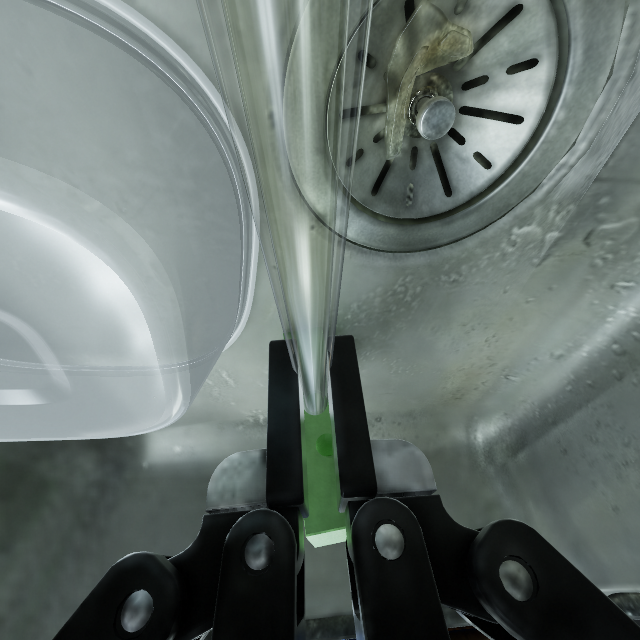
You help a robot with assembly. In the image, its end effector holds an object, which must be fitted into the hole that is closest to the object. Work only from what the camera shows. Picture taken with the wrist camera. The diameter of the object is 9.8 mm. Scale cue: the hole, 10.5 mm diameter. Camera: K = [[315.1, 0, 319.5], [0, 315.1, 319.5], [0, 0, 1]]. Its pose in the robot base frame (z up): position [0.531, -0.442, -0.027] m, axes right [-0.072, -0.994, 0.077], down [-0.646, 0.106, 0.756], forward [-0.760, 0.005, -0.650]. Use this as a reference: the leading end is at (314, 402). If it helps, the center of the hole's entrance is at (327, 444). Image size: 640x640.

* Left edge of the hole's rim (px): (316, 446)
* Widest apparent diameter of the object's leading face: 26 px
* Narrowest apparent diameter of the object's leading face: 25 px
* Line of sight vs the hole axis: 19 degrees
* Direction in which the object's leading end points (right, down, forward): [0.00, 0.43, 0.90]
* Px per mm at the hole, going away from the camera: 2.2
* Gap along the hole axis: 34.0 mm
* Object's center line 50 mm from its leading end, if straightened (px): (299, 319)
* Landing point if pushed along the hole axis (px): (321, 434)
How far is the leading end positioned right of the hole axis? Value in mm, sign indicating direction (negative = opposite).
-2.0
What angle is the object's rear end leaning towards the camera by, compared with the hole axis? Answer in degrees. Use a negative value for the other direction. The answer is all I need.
15
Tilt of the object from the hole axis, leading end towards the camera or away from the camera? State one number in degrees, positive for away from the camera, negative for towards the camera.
15
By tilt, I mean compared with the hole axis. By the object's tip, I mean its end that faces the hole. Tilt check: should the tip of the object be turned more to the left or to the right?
right
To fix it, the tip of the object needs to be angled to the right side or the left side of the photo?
It needs to be angled to the right side.
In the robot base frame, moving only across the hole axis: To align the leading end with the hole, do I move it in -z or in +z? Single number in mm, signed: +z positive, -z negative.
4.9
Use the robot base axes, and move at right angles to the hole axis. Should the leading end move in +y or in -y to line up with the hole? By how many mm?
-y, 2.5 mm
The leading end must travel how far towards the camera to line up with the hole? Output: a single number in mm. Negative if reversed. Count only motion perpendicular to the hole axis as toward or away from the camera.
5.1
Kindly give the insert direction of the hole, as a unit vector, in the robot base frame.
[-1.00, 0.00, 0.00]
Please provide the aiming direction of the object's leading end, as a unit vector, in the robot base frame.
[-0.96, 0.05, -0.26]
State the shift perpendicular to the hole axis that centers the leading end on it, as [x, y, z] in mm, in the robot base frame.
[0.0, -2.5, 4.9]
